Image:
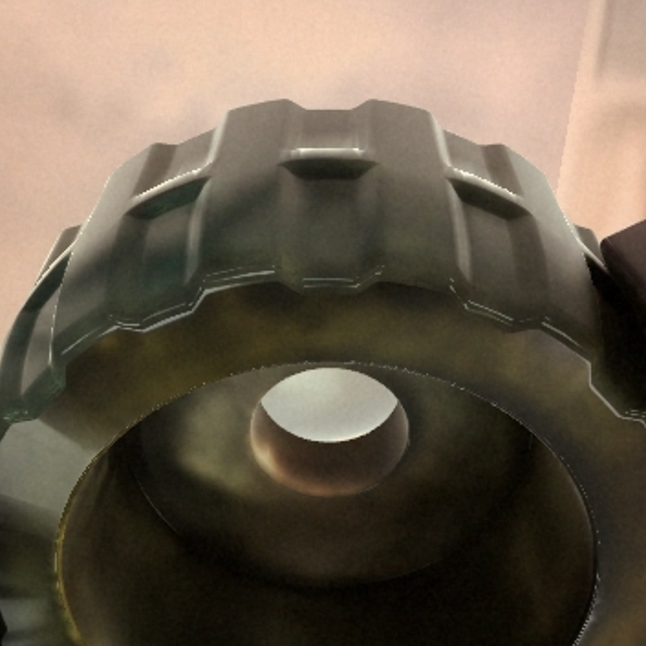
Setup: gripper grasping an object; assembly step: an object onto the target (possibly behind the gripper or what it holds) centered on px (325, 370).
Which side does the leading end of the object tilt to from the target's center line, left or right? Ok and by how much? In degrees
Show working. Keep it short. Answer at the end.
Leading end at (329, 377)
20 mm back along its center line: (329, 506)
If it were straight, that would be at (344, 507)
The difference has a component of 15.0 px left
At about 11.6 px/mm, that's 15.0 / 11.6 = 1.3 mm
Its rear end leans asin(1.3 / 20) = 4° that way, so its leading end points right
So: 4 degrees right
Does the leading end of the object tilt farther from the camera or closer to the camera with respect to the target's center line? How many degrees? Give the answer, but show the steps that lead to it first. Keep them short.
If it were straight, the object would be seen about 34° from end-on
It's seen about 33° from end-on
Its rear end leans 34 - 33 = 1° closer to the camera, so its leading end points farther from the camera
So: 1 degree farther
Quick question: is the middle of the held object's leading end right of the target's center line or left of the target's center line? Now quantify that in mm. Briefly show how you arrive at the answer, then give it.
Leading end at (329, 377), target at (325, 370)
Gap along the axis ≈ 1.9 mm
Pushed straight on, it lands at (328, 367)
Its miss has a component of 3.5 px right
Scale that way ≈ 9.51 px/mm
Offset = 3.5 / 9.51 = 0.4 mm
So: 0.4 mm right
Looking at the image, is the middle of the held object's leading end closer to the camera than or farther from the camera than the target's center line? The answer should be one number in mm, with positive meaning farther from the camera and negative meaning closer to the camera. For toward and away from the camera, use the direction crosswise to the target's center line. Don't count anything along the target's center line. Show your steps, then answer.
Leading end at (329, 377), target at (325, 370)
Gap along the axis ≈ 1.9 mm
Pushed straight on, it lands at (328, 367)
Its miss has a component of 2.5 px closer to the camera
Scale that way ≈ 7.94 px/mm
Offset = 2.5 / 7.94 = 0.3 mm
So: -0.3
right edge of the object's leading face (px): (624, 354)
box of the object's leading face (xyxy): [31, 94, 623, 592]
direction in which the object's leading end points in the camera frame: [-0.02, -0.49, 0.87]
